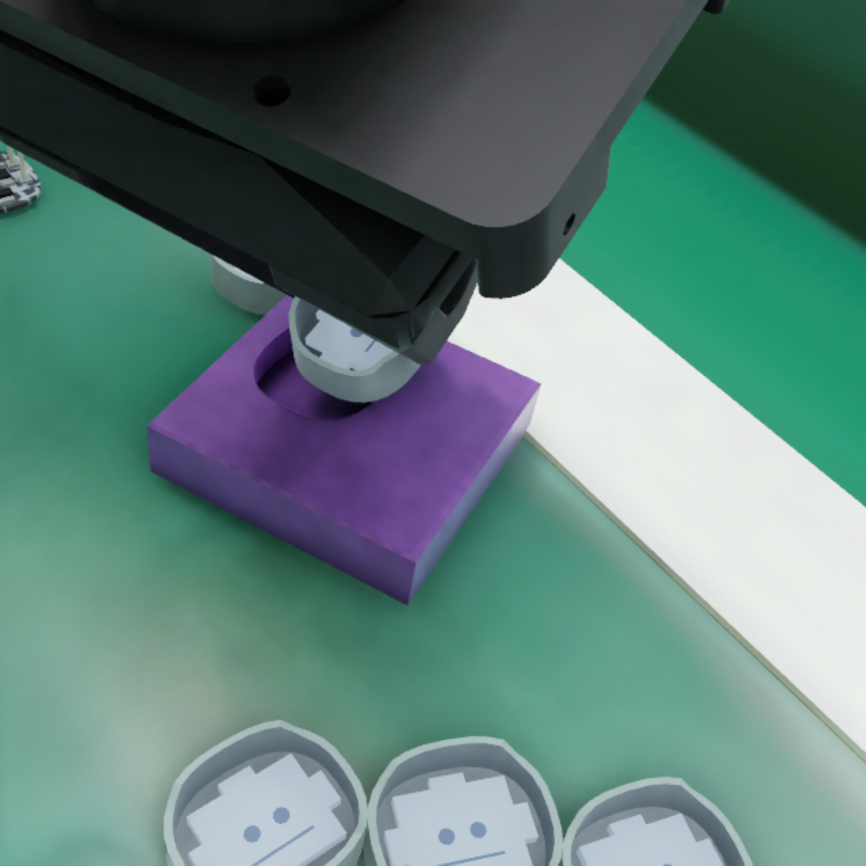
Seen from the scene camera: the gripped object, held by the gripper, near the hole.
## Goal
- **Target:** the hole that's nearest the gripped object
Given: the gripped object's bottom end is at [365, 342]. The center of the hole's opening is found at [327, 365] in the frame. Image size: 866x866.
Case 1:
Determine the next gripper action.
Tilt the gripped object's back end 7 degrees right and 12 degrees to the far side, pivoting on its leading end. Move the gripped object 7 mm left and 1 mm to the near side. Then push it straight in.
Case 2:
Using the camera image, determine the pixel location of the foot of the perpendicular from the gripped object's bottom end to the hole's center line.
[329, 343]
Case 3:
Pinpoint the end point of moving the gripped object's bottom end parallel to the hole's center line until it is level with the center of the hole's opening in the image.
[362, 364]
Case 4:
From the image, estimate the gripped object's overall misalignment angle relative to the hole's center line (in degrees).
14
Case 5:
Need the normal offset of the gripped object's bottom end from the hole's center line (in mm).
7
